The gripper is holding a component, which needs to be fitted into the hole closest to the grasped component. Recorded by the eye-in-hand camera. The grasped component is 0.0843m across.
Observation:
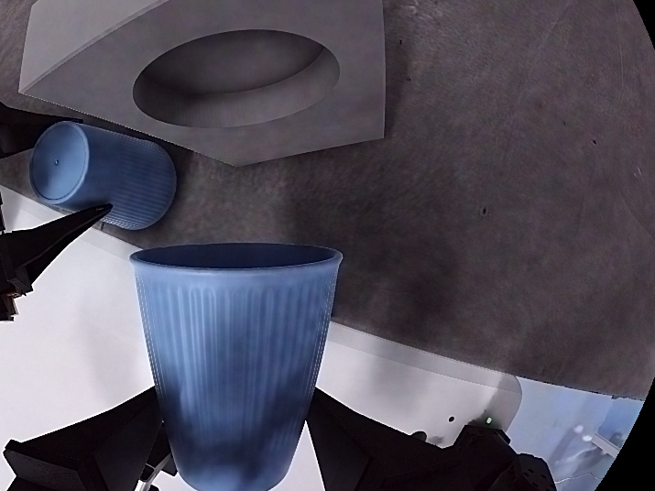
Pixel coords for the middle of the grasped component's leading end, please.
(235,251)

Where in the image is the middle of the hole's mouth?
(237,91)

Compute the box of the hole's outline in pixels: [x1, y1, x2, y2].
[132, 29, 339, 127]

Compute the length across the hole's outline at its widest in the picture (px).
208

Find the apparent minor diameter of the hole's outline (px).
94

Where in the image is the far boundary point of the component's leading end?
(238,242)

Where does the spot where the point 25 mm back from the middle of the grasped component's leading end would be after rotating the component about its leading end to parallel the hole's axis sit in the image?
(242,312)

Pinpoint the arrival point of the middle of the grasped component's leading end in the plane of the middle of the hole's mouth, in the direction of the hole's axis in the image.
(217,99)

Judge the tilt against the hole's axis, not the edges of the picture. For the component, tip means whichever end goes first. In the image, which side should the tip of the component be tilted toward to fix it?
Left

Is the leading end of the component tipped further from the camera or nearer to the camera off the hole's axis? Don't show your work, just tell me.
Nearer

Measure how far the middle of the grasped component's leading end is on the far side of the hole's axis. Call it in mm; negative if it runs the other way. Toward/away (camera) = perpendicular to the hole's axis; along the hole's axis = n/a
+5.9

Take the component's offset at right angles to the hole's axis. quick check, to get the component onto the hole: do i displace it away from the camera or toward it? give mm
toward the camera, 5.9 mm
